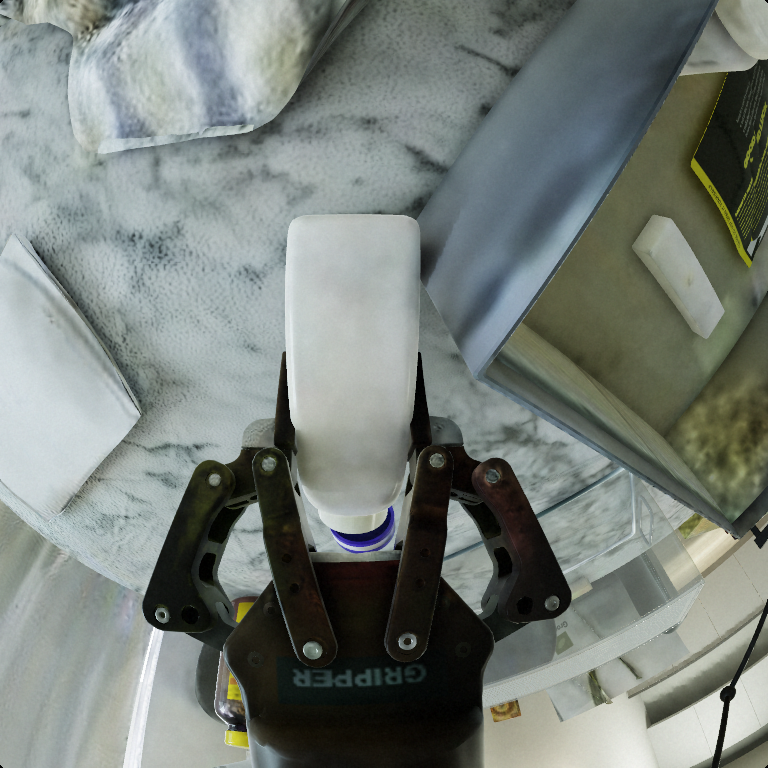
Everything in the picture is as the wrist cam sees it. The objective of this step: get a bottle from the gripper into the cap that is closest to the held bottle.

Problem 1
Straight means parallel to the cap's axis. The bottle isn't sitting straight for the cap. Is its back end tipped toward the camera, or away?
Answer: Away
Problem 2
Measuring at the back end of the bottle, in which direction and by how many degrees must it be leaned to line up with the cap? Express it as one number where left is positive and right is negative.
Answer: +11.3°
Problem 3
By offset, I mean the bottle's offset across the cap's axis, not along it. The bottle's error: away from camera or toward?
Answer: Toward the camera.
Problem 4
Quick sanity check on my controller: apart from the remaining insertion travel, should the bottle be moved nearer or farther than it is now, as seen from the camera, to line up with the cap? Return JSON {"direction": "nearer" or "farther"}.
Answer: {"direction": "farther"}
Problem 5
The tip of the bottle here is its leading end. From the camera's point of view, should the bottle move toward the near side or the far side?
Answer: Toward the far side.
